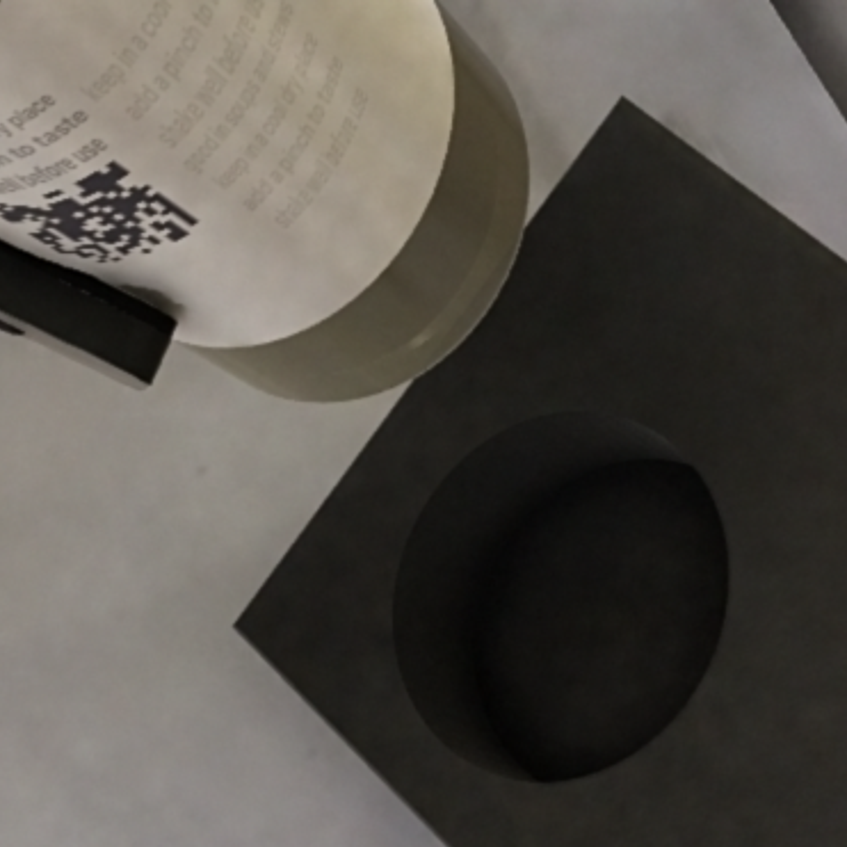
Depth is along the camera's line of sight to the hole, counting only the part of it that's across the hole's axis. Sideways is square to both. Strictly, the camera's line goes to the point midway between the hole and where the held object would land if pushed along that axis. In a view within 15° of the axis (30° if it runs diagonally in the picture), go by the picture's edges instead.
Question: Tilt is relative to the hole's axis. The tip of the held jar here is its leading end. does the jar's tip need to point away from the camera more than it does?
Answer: no
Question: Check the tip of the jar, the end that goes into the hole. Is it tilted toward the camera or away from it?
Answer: Away from it
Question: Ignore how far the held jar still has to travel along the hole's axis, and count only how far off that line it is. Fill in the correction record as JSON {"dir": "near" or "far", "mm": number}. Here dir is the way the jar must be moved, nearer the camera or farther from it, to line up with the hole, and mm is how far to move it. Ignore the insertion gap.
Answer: {"dir": "near", "mm": 25}
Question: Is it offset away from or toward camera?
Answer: Away
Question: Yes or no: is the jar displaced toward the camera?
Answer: No
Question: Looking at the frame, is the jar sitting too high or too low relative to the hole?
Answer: Too high
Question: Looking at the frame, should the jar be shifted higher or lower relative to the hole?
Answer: Lower
